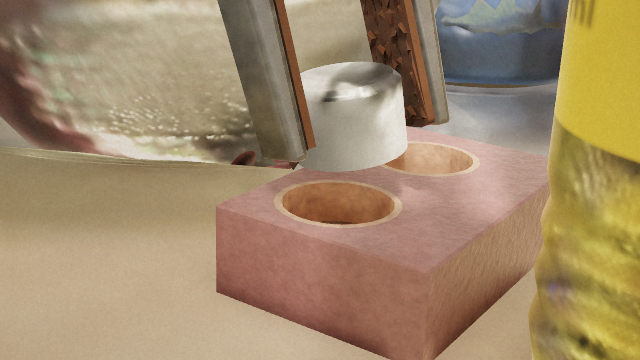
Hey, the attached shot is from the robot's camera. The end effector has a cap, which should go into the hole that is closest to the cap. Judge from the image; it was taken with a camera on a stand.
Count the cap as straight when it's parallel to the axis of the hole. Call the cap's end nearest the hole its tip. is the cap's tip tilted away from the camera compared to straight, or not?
yes
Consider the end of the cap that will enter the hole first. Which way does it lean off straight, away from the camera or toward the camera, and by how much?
Away from the camera, 3°
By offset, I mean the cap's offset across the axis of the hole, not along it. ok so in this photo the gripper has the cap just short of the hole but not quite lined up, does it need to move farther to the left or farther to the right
farther to the left
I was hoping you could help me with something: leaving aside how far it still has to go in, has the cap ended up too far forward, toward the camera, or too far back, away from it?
forward
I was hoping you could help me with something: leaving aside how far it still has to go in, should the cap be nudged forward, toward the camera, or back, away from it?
back
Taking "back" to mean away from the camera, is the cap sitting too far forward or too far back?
too far forward
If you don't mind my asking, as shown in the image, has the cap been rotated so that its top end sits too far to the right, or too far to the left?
Its top end sits 9° too far to the left.
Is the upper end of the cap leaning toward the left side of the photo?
Yes
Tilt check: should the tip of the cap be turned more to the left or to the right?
left
